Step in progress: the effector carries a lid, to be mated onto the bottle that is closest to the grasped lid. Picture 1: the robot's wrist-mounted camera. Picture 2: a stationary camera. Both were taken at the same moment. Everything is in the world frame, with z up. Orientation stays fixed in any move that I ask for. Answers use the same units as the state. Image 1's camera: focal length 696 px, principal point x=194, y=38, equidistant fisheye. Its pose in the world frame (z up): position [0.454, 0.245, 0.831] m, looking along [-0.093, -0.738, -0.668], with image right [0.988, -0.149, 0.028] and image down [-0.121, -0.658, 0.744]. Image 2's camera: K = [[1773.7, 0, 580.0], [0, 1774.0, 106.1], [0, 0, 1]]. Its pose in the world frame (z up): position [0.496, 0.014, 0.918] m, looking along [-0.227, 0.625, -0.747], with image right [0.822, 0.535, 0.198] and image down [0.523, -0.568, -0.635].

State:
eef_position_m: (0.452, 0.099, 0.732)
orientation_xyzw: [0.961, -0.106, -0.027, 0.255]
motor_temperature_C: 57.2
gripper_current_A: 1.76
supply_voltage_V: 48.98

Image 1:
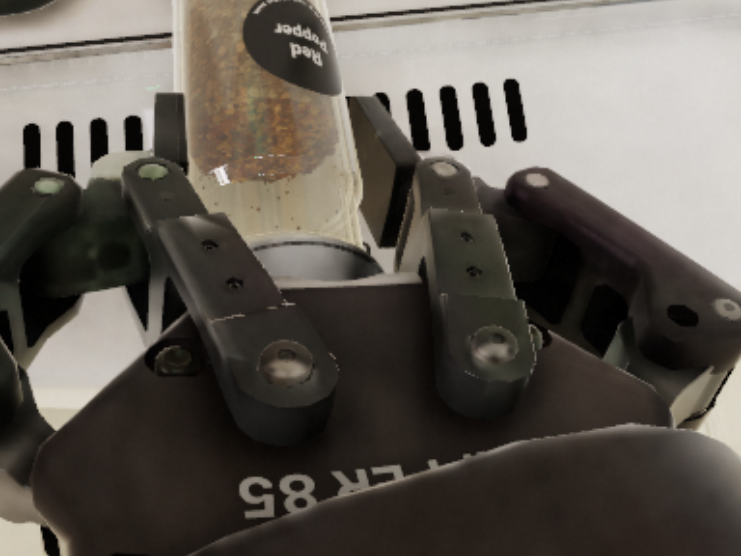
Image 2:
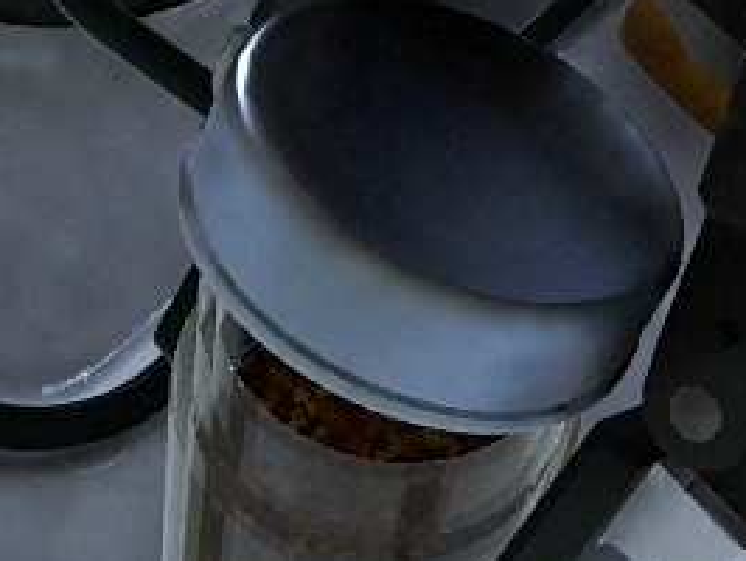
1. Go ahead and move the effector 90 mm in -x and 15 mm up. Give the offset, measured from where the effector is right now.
(-0.090, 0.000, 0.015)
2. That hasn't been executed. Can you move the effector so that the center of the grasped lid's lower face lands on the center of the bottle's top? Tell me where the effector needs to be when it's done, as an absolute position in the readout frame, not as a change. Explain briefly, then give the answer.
Now at (0.452, 0.099, 0.732)
Move by (0.000, 0.000, -0.010)
x: 0.452 + 0.000 = 0.452
y: 0.099 + 0.000 = 0.099
z: 0.732 - 0.010 = 0.722
Final answer: (0.452, 0.099, 0.722)
